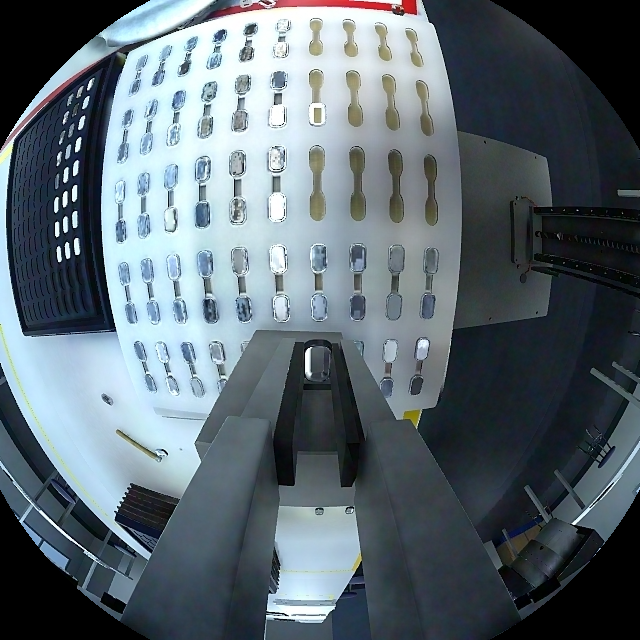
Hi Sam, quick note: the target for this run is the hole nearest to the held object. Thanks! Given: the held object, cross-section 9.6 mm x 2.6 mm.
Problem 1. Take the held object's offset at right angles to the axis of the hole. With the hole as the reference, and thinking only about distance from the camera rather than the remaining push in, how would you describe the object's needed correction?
Further from the camera

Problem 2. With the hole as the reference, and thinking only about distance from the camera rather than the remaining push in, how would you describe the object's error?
Closer to the camera than the target

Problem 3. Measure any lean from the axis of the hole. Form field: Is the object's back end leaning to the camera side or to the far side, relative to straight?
The back end leans 11° to the camera side.
